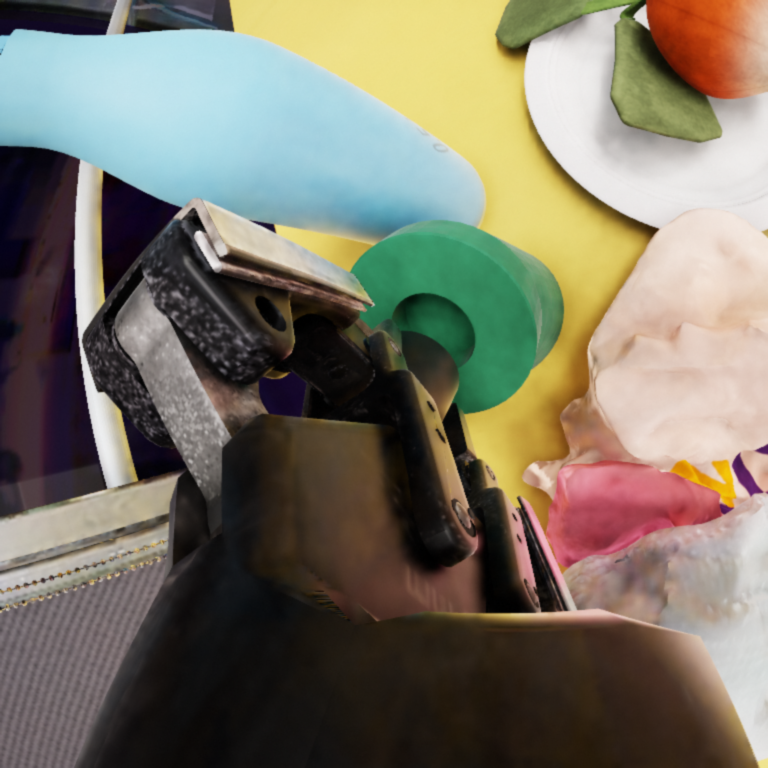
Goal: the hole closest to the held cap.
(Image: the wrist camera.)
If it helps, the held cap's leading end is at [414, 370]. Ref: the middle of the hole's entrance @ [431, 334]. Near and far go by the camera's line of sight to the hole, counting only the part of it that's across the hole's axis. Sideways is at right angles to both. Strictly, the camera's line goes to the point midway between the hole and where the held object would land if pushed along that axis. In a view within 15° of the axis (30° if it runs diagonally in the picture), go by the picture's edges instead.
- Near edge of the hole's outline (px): [453, 301]
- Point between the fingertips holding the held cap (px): [406, 378]
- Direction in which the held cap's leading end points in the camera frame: [0.42, -0.60, 0.68]
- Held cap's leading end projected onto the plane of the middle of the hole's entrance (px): [430, 346]
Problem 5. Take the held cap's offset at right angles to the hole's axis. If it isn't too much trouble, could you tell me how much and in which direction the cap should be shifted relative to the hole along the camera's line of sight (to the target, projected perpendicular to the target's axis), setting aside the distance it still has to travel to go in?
6.1 mm toward the camera
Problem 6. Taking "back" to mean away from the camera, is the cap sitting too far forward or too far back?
too far back
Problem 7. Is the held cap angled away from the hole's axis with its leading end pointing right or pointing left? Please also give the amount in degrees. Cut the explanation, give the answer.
1° left
